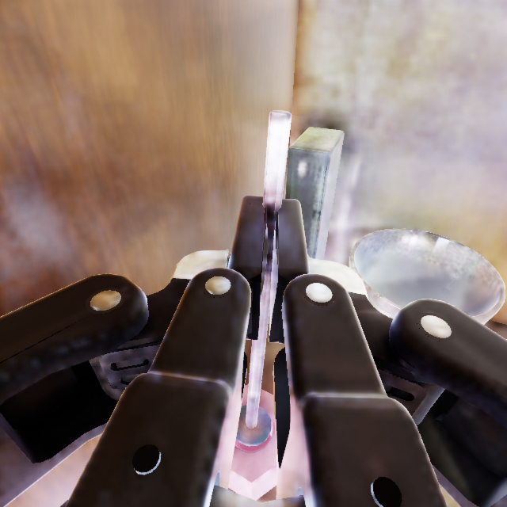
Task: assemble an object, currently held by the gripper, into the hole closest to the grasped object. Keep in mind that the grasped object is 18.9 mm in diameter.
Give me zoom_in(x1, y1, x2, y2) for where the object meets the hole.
zoom_in(140, 280, 330, 470)
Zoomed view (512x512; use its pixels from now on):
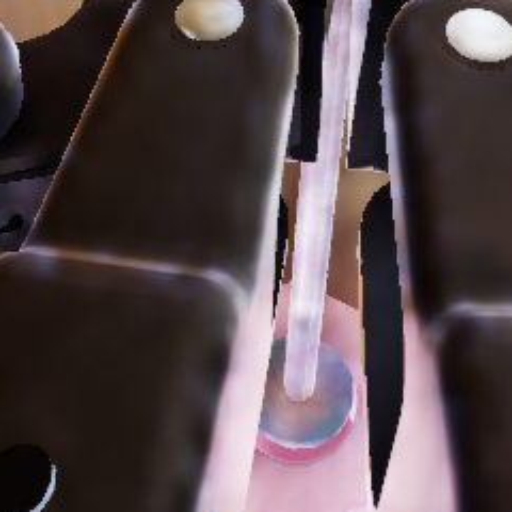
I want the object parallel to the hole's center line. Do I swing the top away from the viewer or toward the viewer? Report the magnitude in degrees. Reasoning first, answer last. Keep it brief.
Lower end at (298, 392)
50 mm back along its center line: (316, 201)
If it were straight, that would be at (294, 224)
The difference has a component of 23.4 px away from the viewer
At about 6.25 px/mm, that's 23.4 / 6.25 = 3.7 mm
Its top leans asin(3.7 / 50) = 4° that way, so its lower end points toward the viewer
So: toward, 4°
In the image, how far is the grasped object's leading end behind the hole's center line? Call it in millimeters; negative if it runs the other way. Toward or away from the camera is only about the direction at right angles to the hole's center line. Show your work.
Lower end at (298, 392), hole at (297, 397)
Gap along the axis ≈ 2.1 mm
Pushed straight in, it lands at (298, 397)
Its miss has a component of 0.8 px toward the viewer
Scale that way ≈ 5.96 px/mm
Offset = 0.8 / 5.96 = 0.1 mm
So: -0.1
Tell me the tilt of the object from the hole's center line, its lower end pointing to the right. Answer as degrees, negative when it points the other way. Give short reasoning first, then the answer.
Lower end at (298, 392)
50 mm back along its center line: (316, 201)
If it were straight, that would be at (294, 224)
The difference has a component of 22.9 px to the right
At about 7.17 px/mm, that's 22.9 / 7.17 = 3.2 mm
Its top leans asin(3.2 / 50) = 4° that way, so its lower end points to the left
So: -4
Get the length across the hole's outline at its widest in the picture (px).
125 px
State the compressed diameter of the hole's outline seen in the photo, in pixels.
119 px
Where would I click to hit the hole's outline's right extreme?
(356, 394)
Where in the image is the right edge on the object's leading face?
(352, 392)
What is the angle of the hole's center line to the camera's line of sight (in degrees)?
24°
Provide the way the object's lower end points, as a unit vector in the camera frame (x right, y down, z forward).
[-0.05, 0.83, 0.55]
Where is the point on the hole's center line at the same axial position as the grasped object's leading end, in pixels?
(296, 391)
